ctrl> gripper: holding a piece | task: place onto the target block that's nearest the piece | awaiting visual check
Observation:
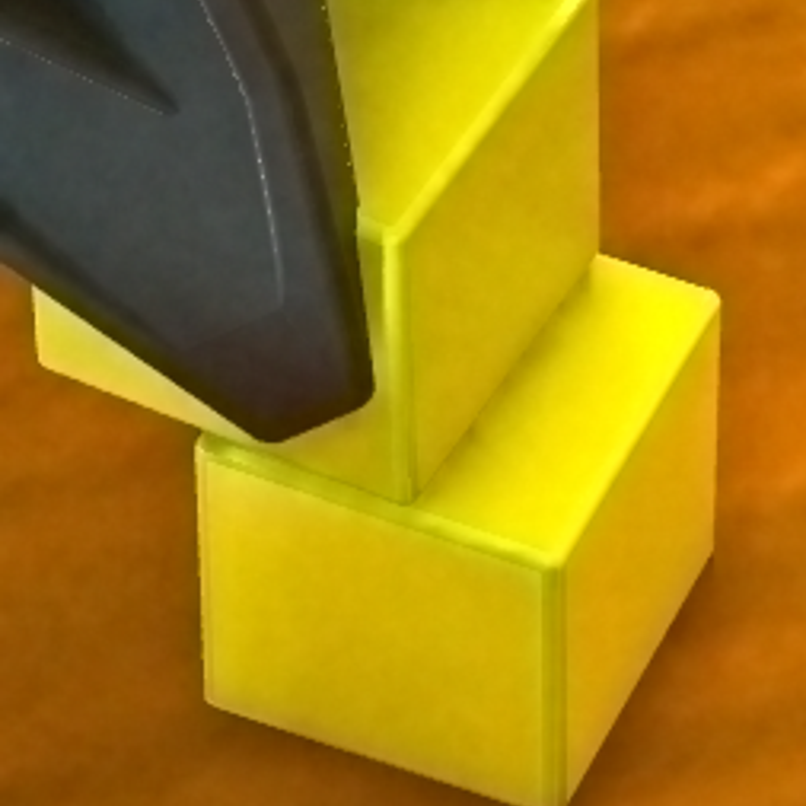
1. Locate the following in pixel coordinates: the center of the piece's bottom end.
(322, 308)
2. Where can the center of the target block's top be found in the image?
(461, 366)
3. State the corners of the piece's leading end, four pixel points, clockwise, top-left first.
(233, 108), (605, 249), (415, 517), (32, 368)
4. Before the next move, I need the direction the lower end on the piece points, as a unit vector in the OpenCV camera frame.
[-0.09, 0.67, 0.74]
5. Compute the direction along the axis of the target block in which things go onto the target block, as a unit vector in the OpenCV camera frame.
[-0.10, 0.69, 0.72]
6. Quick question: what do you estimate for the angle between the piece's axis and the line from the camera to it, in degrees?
41 deg
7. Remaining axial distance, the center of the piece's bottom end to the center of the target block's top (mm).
1 mm
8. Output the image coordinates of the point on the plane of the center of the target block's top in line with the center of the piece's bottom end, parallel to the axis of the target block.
(323, 317)
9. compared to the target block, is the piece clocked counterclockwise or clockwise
clockwise
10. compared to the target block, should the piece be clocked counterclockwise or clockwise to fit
counterclockwise
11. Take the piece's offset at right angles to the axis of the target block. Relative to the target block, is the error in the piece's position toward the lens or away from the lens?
Away from the lens
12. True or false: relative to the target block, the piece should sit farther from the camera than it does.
False
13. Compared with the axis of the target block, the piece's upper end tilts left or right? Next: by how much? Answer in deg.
Left, 1 deg
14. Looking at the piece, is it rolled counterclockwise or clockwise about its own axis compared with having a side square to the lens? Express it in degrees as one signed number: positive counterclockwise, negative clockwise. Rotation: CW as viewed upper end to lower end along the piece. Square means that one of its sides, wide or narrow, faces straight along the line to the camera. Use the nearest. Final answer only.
-32
